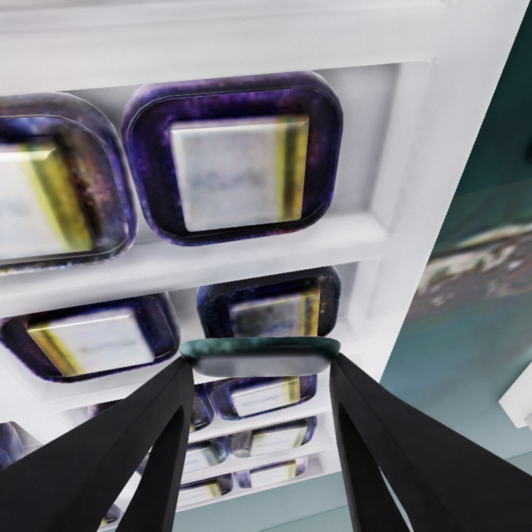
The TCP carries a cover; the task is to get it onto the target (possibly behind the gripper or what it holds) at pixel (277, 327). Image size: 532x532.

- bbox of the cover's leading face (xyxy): [170, 335, 347, 368]
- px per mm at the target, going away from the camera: 1.8
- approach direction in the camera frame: [-0.21, -0.68, 0.70]
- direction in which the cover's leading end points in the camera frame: [-0.02, -0.89, 0.45]
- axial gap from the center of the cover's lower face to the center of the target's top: 9.4 mm
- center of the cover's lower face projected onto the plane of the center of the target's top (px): (254, 329)

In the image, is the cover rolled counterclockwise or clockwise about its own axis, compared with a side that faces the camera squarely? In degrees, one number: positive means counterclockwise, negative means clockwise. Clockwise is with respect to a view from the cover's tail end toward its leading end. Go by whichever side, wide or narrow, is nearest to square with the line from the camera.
1

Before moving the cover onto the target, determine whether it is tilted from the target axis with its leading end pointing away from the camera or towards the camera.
towards

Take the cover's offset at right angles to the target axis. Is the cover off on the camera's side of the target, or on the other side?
the camera's side

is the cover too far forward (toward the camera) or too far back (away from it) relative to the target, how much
too far forward, 2.1 mm

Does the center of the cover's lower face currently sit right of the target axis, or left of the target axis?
left

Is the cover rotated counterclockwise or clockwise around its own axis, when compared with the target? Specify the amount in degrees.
0°
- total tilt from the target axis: 22°
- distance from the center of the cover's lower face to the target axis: 7.7 mm
